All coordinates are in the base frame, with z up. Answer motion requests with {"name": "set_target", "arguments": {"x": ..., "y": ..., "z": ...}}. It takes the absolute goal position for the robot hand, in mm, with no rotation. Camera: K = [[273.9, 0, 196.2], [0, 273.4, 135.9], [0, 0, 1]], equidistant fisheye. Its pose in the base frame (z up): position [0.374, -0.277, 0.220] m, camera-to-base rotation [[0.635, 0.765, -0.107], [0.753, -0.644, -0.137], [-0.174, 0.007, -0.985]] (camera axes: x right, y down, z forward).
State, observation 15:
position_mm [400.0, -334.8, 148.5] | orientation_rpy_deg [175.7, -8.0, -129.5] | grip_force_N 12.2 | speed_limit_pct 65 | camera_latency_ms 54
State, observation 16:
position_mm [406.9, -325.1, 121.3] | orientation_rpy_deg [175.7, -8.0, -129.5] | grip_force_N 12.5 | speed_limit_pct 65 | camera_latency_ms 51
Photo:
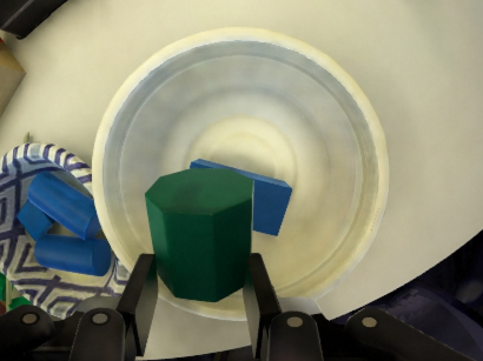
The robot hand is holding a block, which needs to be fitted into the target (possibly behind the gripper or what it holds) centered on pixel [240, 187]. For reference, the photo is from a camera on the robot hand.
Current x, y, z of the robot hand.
[406.9, -325.1, 121.3]
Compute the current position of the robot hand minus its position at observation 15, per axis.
[6.9, 9.7, -27.2]
